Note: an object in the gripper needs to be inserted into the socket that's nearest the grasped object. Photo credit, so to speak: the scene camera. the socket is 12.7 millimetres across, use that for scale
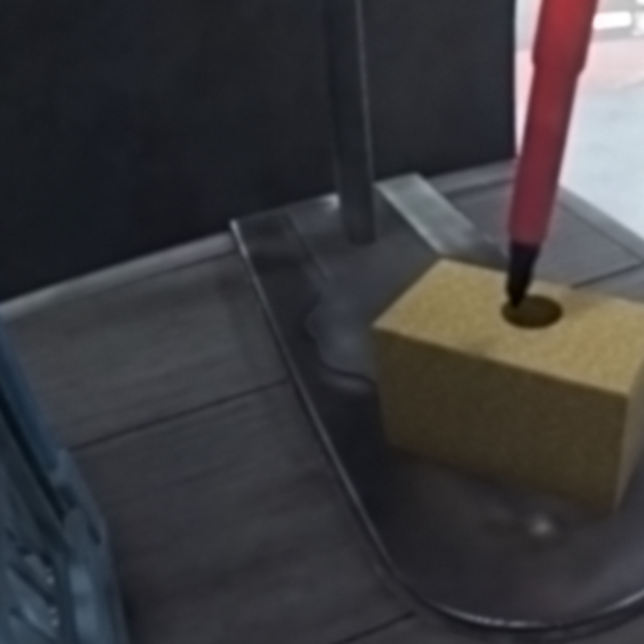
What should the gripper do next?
Swing the object's upper end 9° left, pivoting on its bottom. Move the object 3.3 mm right and 8.2 mm away from the camera. Then push it straight in.
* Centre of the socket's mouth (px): (531, 311)
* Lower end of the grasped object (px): (514, 307)
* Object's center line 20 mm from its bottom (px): (532, 210)
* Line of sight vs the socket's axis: 56°
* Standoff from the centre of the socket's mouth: 6.3 mm
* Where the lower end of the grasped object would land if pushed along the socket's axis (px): (515, 335)
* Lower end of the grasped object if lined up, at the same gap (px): (532, 284)
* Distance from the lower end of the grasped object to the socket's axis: 8.8 mm
